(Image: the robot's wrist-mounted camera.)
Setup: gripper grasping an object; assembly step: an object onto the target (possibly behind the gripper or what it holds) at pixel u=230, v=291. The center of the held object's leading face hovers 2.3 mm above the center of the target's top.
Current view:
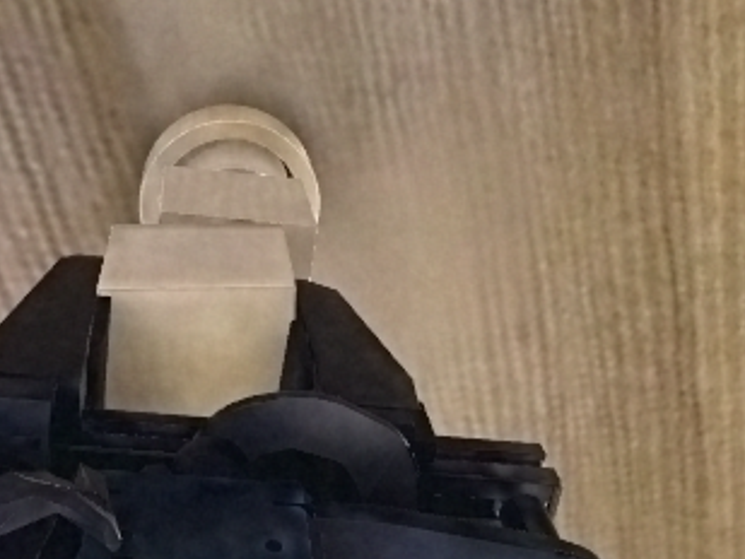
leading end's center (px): (198, 296)
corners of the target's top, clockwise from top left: (158, 210), (319, 225), (298, 367), (145, 355)
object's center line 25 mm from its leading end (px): (198, 359)
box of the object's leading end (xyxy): [112, 221, 282, 368]
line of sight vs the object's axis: 24 deg
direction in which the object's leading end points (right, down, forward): [-0.06, -0.33, 0.94]
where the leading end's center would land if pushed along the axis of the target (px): (198, 291)
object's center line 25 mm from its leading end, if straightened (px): (199, 359)

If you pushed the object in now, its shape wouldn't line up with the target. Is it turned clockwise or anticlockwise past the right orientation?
It's turned anticlockwise past it.

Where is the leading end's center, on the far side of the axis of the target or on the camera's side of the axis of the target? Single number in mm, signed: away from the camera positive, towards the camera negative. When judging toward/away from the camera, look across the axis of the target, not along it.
-0.4

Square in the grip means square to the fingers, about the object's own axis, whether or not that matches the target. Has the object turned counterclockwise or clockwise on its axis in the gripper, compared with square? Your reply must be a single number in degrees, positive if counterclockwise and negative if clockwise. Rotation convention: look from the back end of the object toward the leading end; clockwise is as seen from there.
6

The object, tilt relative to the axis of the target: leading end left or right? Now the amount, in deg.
right, 1 deg
